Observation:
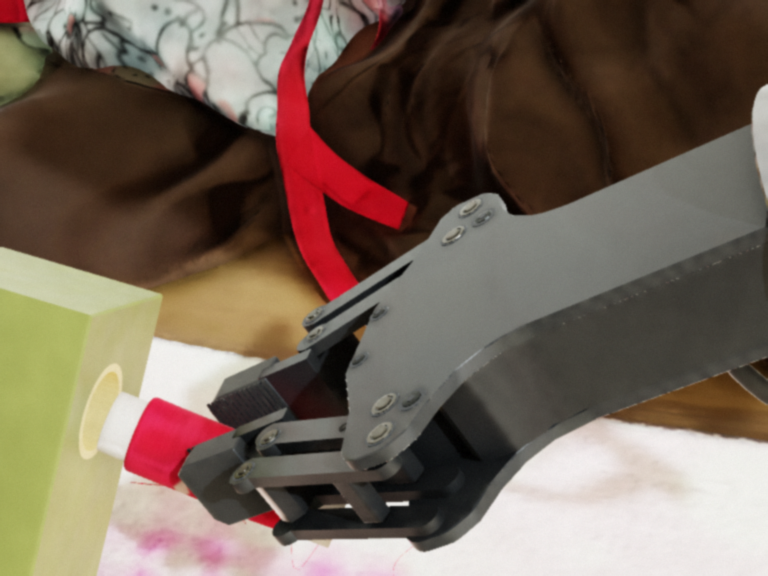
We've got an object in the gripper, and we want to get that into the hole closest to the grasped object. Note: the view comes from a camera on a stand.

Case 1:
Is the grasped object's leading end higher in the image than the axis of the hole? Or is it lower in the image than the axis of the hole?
Lower

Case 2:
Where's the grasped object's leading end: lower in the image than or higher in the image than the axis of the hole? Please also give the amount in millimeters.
1 mm lower

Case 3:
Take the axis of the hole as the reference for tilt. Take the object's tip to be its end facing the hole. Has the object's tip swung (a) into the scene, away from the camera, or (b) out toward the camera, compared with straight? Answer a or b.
b

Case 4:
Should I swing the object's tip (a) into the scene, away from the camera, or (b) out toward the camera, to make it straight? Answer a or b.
a

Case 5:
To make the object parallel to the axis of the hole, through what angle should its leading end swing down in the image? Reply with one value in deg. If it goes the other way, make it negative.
5

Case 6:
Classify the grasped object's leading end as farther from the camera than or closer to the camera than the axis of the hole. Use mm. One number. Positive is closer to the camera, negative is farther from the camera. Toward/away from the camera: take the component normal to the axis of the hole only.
-1

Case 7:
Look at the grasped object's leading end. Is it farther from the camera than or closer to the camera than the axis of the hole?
Farther
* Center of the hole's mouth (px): (101, 411)
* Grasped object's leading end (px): (109, 420)
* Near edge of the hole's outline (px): (88, 407)
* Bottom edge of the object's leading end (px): (96, 450)
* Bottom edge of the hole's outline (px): (88, 451)
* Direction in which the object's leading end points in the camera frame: [-0.93, -0.37, 0.01]
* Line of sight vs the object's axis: 82 deg
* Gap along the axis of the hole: 2 mm
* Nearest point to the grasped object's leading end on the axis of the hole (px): (110, 414)
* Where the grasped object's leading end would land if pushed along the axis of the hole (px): (100, 418)
